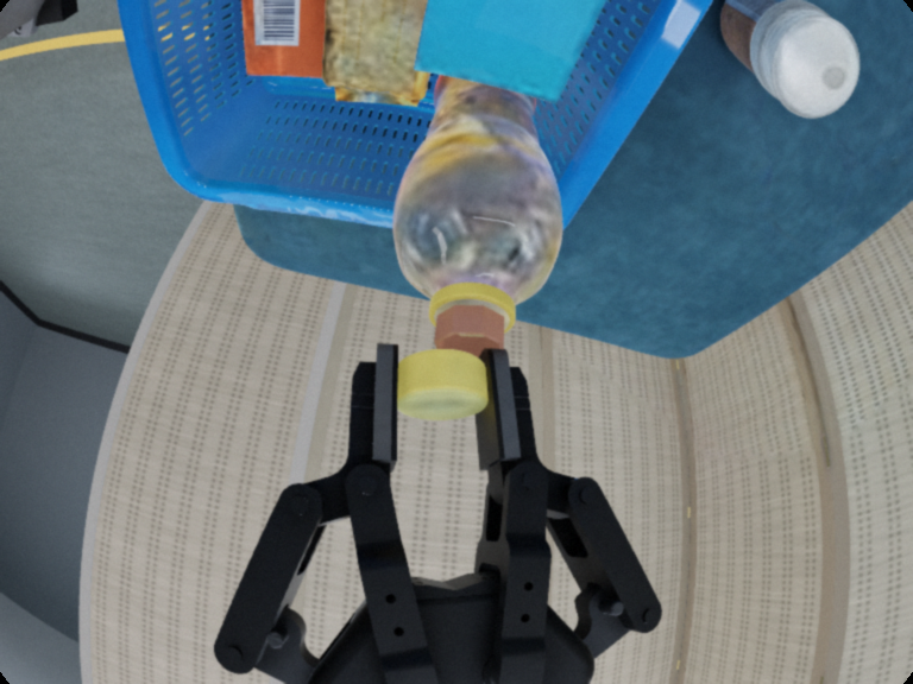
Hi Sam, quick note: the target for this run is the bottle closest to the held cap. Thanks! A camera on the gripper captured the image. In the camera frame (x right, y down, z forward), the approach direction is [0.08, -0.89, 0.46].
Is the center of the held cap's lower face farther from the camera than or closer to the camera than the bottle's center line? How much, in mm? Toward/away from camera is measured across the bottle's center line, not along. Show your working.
Leading end at (440, 368), bottle at (469, 348)
Gap along the axis ≈ 7.1 mm
Pushed straight on, it lands at (442, 348)
Its miss has a component of 2.5 px farther from the camera
Scale that way ≈ 1.33 px/mm
Offset = 2.5 / 1.33 = 1.9 mm
So: 1.9 mm farther

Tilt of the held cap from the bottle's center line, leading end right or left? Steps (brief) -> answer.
Leading end at (440, 368)
10 mm back along its center line: (441, 396)
If it were straight, that would be at (437, 396)
The difference has a component of 3.7 px right
At about 3.16 px/mm, that's 3.7 / 3.16 = 1.2 mm
Its back end leans asin(1.2 / 10) = 7° that way, so its leading end points left
So: Left

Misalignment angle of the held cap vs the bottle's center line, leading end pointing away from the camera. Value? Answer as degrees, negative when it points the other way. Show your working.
If it were straight, the held cap would be seen about 67° from end-on
It's seen about 65° from end-on
Its back end leans 67 - 65 = 2° closer to the camera, so its leading end points farther from the camera
So: 2

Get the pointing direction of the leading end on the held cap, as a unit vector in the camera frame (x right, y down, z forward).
[-0.04, -0.88, 0.48]

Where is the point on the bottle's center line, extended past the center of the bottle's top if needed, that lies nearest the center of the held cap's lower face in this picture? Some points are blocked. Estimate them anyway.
(468, 368)
